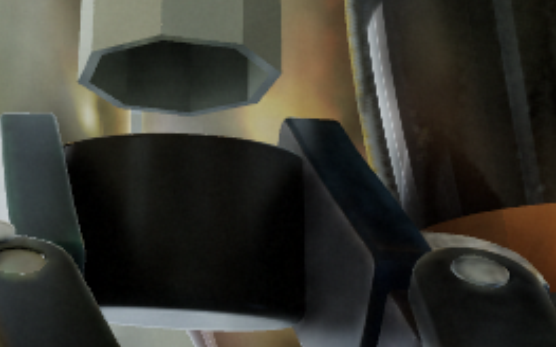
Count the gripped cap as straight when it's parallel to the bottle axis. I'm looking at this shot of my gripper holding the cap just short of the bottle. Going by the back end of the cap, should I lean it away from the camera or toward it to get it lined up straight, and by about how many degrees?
Toward the camera, 9.1°
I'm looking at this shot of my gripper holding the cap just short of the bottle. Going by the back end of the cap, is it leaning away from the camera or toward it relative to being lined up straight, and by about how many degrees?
Away from the camera, 9.1°
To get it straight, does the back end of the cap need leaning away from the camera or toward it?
Toward the camera
